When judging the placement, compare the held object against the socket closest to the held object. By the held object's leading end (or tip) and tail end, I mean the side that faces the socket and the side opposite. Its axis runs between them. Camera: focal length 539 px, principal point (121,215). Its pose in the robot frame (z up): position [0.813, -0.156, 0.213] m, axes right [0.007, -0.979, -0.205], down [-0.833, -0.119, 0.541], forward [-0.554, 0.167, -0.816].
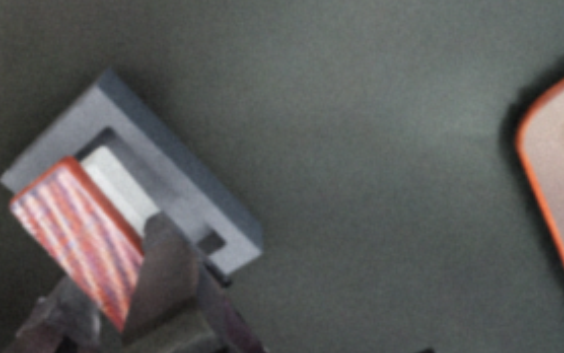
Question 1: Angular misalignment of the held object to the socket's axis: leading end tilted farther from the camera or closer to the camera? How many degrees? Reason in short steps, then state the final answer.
Leading end at (131,241)
30 mm back along its center line: (116,284)
If it were straight, that would be at (113,295)
The difference has a component of 10.0 px closer to the camera
At about 2.29 px/mm, that's 10.0 / 2.29 = 4.4 mm
Its tail end leans asin(4.4 / 30) = 8° that way, so its leading end points farther from the camera
=> Farther, 8°
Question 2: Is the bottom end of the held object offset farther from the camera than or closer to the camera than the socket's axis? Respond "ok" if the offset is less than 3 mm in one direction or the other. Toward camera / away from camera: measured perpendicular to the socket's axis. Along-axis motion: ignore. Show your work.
Leading end at (131,241), socket at (139,210)
Gap along the axis ≈ 32.9 mm
Pushed straight in, it lands at (146,195)
Its miss has a component of 16.0 px closer to the camera
Scale that way ≈ 1.97 px/mm
Offset = 16.0 / 1.97 = 8.1 mm
=> Closer
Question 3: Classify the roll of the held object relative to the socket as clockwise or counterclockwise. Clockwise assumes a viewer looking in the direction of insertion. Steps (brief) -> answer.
Across its leading end, its midline runs from (69,170) to (188,306)
Matched to the socket, that would run from (64,174) to (193,303)
So it's rolled about 4° clockwise
=> Clockwise
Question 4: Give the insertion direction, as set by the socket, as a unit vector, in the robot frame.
[0.00, 0.00, -1.00]
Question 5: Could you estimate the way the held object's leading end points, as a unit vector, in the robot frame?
[-0.14, 0.03, -0.99]
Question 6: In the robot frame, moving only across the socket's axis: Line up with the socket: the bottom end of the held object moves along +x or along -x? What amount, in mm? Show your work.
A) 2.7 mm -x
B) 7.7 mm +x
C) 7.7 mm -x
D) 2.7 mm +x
Move right ≈ -0.8 mm, along [-0.24, -0.97, 0.00]
Move farther from the camera ≈ 8.1 mm, along [-0.97, 0.24, 0.00]
x: -0.8 × -0.24 + 8.1 × -0.97 = -7.7 mm
=> C
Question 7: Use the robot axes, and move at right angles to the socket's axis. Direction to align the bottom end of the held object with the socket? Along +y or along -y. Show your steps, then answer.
Move right ≈ -0.8 mm, along [-0.24, -0.97, 0.00]
Move farther from the camera ≈ 8.1 mm, along [-0.97, 0.24, 0.00]
y: -0.8 × -0.97 + 8.1 × 0.24 = 2.7 mm
=> +y
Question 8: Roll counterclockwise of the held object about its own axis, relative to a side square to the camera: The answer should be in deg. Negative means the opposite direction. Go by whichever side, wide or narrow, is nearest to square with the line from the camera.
-34
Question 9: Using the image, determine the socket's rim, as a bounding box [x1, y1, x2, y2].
[50, 124, 228, 283]
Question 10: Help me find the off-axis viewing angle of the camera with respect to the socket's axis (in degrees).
34°
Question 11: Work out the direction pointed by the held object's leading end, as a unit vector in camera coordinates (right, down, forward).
[0.17, -0.42, 0.89]
